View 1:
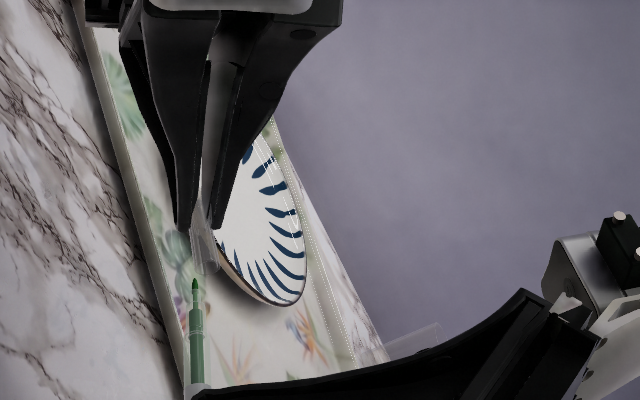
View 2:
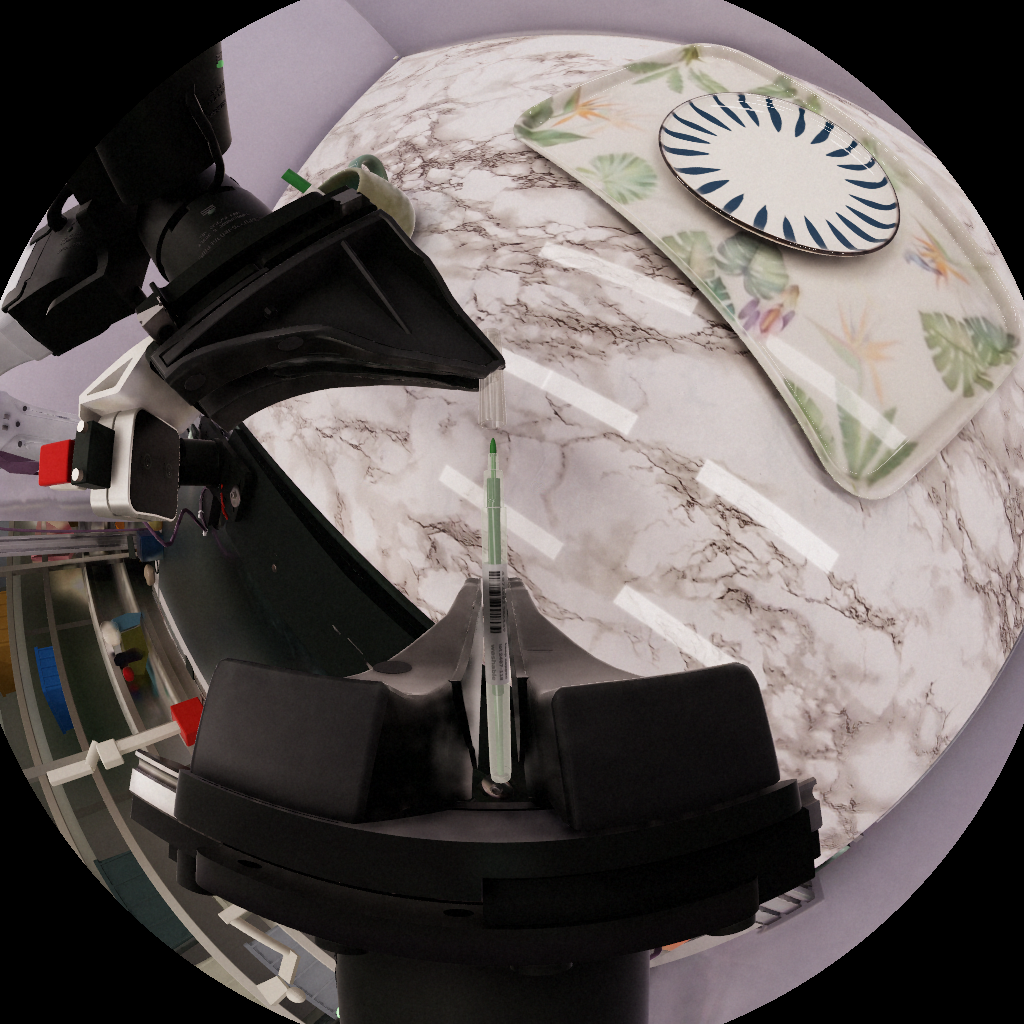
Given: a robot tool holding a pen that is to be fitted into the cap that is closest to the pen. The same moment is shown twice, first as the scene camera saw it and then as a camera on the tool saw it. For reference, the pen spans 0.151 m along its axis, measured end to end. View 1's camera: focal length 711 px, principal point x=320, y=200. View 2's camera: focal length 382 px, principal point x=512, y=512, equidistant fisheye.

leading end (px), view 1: x=194, y=278
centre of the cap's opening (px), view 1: x=207, y=267
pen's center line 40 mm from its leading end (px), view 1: x=197, y=368
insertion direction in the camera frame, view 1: [-0.24, -0.75, 0.62]
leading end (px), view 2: x=493, y=437
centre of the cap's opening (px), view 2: x=492, y=424
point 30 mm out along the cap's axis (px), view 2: x=495, y=503
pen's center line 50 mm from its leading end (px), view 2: x=494, y=567
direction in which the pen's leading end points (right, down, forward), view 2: [-0.02, -1.00, 0.00]
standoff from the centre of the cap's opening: 3.6 mm
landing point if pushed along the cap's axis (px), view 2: x=492, y=429
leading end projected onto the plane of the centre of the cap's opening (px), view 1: x=193, y=270

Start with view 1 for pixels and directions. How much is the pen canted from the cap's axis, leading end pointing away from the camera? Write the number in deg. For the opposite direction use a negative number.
1

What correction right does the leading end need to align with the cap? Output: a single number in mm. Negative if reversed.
5.6

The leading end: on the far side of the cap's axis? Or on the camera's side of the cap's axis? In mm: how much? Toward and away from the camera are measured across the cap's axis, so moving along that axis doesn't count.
far side, 0.4 mm

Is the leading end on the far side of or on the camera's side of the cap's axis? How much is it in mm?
far side, 0.4 mm
